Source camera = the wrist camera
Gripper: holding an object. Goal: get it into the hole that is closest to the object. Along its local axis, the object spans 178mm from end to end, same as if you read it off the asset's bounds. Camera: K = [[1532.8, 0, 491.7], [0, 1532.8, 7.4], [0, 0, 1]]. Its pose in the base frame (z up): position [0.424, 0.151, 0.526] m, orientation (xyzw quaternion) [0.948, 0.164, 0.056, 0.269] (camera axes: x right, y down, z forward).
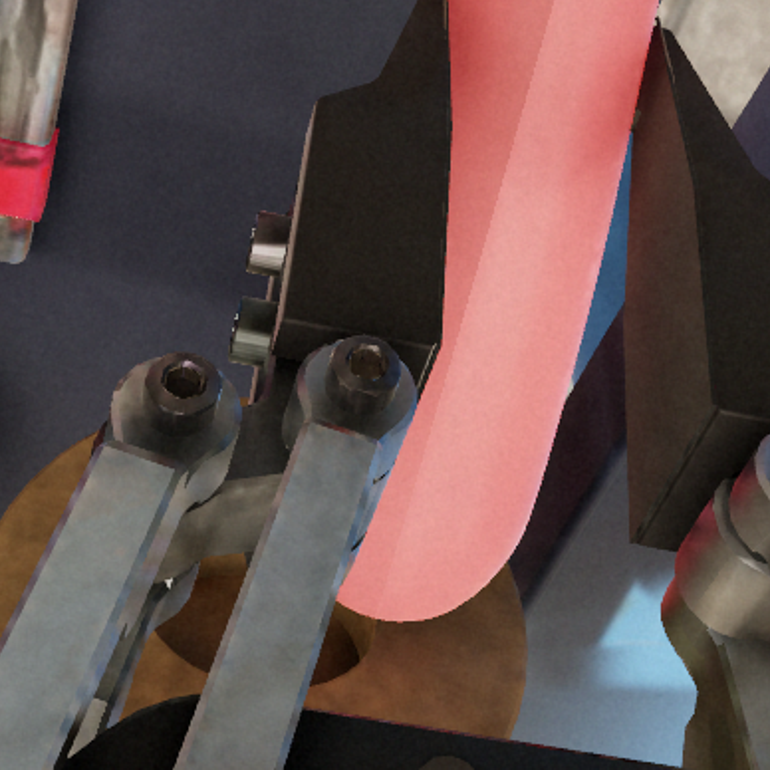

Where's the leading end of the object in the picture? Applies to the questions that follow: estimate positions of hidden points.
(381,585)
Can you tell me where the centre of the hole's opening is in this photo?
(260,604)
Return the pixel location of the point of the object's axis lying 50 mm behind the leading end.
(467,266)
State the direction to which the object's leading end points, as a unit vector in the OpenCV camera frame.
[-0.23, 0.90, 0.38]
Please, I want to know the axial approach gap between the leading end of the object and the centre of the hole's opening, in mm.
10.6 mm
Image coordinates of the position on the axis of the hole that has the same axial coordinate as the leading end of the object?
(273,553)
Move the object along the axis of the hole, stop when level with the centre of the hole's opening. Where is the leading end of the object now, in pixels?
(365,635)
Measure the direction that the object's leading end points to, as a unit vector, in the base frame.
[0.11, -0.98, 0.15]
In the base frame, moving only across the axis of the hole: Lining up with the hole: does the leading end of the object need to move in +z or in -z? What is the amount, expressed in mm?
-z, 2.6 mm
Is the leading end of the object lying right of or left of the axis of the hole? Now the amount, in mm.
Right, 14.8 mm
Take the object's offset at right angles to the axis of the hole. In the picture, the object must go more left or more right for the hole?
More left
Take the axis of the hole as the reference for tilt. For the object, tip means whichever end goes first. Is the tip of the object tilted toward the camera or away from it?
toward
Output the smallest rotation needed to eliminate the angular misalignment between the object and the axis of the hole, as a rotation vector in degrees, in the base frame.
[8, 1, 0]
